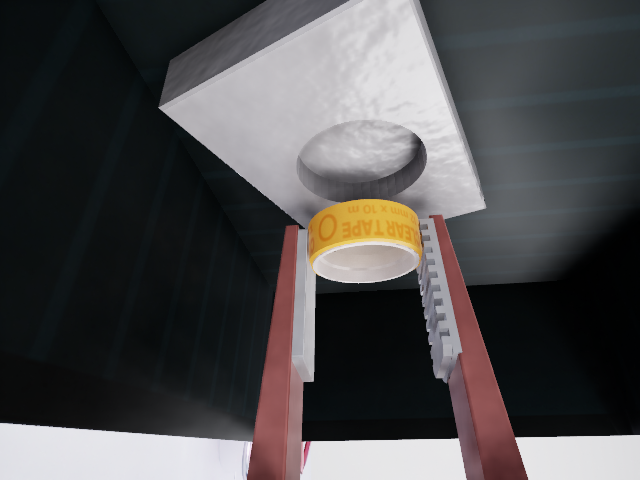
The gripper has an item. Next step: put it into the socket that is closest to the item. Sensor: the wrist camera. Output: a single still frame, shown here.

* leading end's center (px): [362, 225]
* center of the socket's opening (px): [360, 167]
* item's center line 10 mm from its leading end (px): [364, 254]
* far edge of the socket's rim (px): [363, 203]
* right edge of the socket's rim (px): [426, 161]
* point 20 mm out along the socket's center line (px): [365, 230]
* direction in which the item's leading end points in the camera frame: [-0.02, -0.90, 0.43]
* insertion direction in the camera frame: [-0.01, -0.88, 0.47]
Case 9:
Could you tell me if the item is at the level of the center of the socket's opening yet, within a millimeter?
no
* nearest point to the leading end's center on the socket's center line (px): [362, 185]
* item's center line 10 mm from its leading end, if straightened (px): [364, 253]
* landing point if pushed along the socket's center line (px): [361, 209]
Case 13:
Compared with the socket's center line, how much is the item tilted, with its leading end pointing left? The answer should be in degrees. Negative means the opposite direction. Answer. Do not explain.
0
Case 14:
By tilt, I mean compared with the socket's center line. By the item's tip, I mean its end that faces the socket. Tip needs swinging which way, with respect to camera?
Away from the camera.
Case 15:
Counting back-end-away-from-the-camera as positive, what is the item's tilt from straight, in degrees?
3 degrees
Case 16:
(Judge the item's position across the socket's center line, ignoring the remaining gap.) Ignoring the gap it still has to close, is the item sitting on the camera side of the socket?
No
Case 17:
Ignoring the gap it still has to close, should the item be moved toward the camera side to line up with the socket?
Yes
